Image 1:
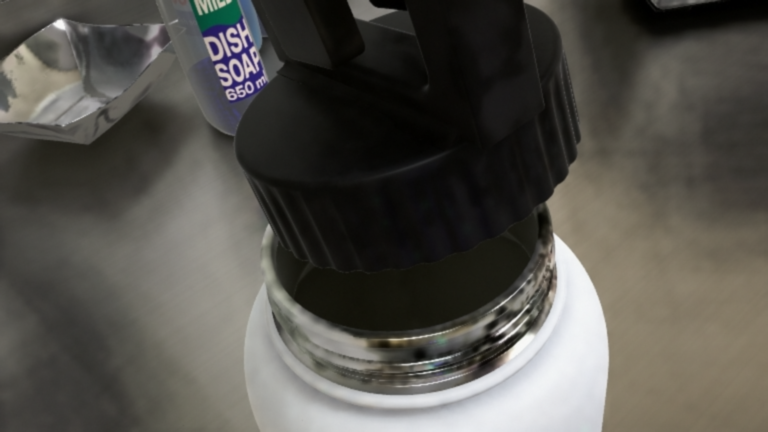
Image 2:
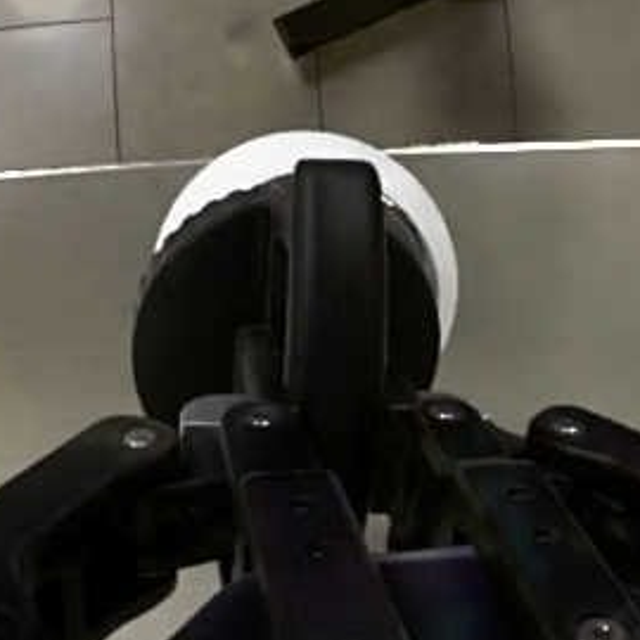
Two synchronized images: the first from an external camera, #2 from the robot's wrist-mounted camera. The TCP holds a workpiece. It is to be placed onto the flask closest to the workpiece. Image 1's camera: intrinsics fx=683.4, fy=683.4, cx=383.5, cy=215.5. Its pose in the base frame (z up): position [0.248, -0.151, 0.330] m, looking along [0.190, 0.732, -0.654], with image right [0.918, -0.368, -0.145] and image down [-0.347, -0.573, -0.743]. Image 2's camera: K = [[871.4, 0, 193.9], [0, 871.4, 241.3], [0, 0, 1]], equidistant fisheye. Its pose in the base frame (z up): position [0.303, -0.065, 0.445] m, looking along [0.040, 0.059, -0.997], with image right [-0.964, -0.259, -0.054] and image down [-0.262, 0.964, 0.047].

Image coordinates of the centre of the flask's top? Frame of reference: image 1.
(402, 224)

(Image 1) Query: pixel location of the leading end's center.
(419, 163)

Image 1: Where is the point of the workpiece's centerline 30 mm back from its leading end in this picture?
(371, 41)

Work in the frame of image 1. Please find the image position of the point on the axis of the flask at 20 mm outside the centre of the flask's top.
(389, 149)

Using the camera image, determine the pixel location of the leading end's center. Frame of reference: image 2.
(276, 326)

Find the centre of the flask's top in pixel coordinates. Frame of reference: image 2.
(316, 301)

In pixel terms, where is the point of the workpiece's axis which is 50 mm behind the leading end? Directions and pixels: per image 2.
(321, 406)

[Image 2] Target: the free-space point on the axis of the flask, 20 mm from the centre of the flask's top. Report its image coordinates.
(323, 311)

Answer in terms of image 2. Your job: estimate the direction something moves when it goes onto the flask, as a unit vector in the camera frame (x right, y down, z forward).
[0.05, -0.05, 1.00]

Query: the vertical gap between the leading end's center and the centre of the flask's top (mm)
8.2 mm

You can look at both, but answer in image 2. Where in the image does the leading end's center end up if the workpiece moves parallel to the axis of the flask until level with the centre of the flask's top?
(275, 321)

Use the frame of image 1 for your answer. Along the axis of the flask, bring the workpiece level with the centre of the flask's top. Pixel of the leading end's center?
(423, 192)

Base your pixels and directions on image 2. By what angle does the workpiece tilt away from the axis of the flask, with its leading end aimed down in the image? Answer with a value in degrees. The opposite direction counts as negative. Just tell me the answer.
-9.2

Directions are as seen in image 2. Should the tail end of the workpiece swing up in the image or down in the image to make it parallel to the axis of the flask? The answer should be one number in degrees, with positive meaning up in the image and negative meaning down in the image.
9.2

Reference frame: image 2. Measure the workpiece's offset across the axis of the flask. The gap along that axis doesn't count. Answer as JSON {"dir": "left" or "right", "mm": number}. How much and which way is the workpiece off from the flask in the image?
{"dir": "left", "mm": 10.1}

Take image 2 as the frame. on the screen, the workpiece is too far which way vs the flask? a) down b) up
a

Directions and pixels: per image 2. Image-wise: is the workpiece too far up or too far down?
Too far down
